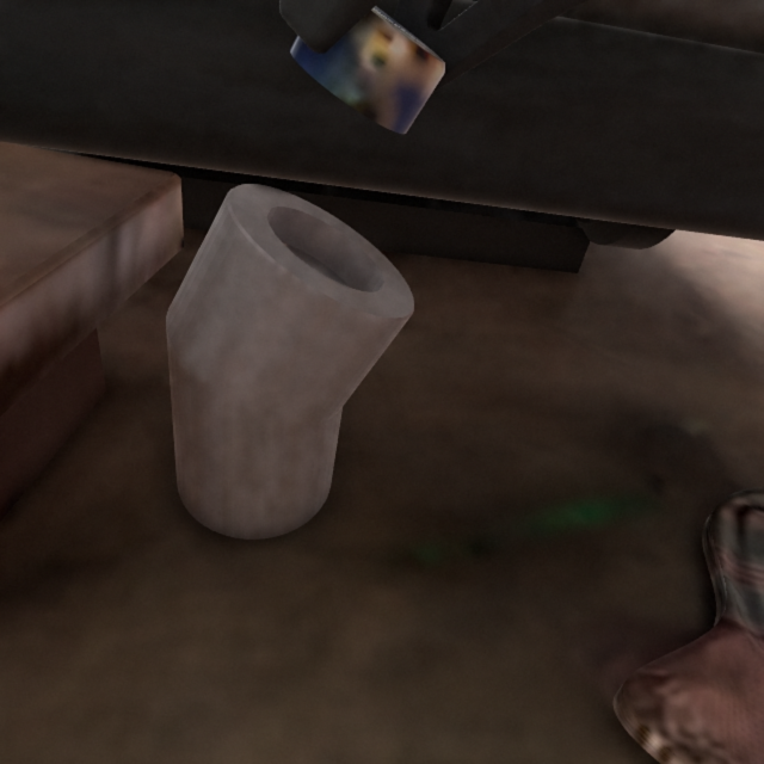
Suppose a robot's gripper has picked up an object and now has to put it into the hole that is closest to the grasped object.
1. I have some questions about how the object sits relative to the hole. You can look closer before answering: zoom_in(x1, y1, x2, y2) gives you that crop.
zoom_in(60, 0, 460, 400)
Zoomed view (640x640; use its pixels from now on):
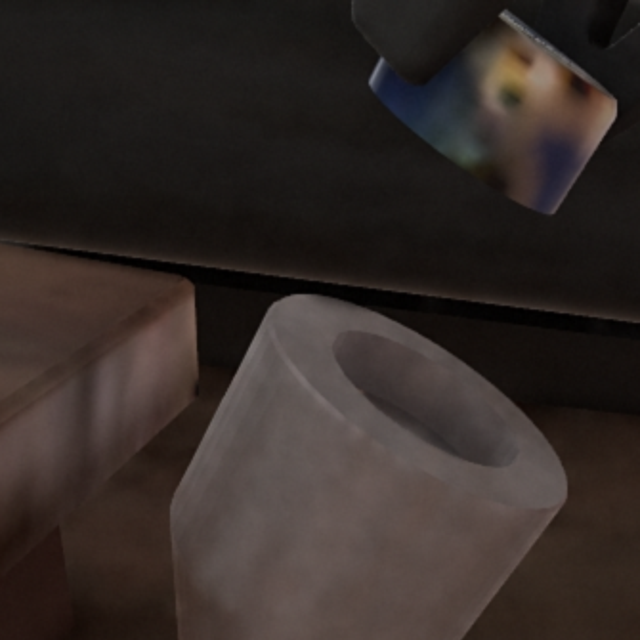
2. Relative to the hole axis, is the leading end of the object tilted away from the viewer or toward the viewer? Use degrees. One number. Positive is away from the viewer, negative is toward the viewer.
2
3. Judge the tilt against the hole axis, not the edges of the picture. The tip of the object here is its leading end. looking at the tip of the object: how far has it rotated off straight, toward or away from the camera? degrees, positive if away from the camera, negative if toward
+2°
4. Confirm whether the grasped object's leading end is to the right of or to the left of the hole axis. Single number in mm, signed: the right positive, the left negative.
-13
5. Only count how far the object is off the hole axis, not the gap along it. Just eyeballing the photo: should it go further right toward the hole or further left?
It should go further right.
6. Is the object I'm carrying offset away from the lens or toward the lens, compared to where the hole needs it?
It's offset away from the lens.
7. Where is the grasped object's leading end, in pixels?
(465, 147)
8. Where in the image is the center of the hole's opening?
(429, 397)
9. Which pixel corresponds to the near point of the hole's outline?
(413, 434)
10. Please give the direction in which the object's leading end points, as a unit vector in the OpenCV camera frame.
[-0.55, 0.69, 0.48]
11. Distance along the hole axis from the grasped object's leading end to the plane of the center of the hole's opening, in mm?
29 mm
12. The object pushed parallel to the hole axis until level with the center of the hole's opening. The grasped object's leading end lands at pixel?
(364, 325)
